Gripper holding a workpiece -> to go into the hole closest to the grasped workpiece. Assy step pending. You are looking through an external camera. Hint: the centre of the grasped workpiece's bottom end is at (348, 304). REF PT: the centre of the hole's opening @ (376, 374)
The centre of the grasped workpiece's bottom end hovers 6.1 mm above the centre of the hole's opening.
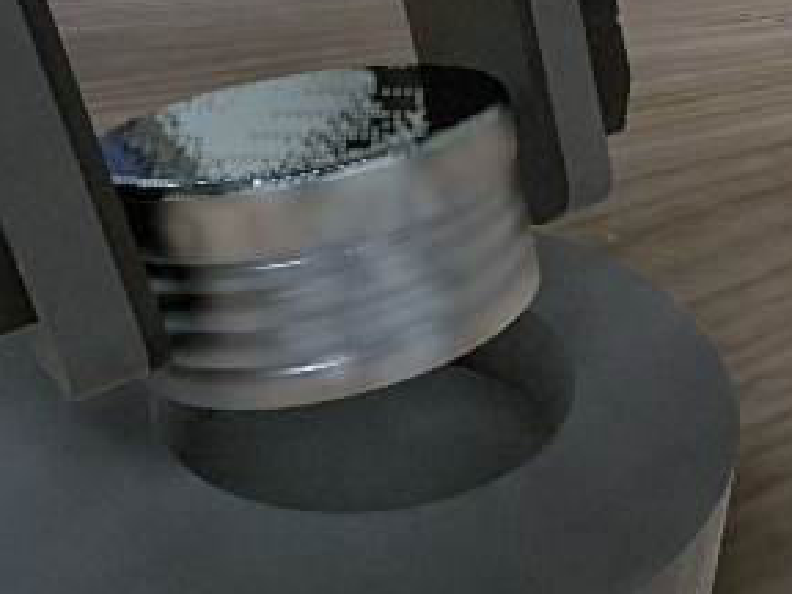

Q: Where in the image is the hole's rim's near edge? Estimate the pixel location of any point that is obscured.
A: (379, 512)
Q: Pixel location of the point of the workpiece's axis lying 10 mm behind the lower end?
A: (324, 204)
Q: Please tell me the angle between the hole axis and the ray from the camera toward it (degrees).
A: 55°
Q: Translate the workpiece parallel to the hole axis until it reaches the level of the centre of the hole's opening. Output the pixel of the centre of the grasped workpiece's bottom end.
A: (349, 359)
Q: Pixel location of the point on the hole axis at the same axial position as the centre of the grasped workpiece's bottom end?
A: (377, 318)
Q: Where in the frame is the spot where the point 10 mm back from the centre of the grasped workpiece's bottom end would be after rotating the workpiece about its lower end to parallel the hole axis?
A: (348, 208)
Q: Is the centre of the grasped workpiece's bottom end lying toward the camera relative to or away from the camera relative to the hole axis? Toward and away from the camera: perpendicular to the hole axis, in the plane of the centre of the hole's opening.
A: away
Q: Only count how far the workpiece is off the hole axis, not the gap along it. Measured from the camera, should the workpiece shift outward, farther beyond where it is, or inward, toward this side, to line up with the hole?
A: Inward
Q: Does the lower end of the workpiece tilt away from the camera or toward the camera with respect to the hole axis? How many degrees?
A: toward, 8°
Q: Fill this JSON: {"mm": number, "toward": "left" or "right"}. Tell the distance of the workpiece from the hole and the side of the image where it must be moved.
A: {"mm": 2.5, "toward": "right"}
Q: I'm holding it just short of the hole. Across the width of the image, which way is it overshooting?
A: To the left.
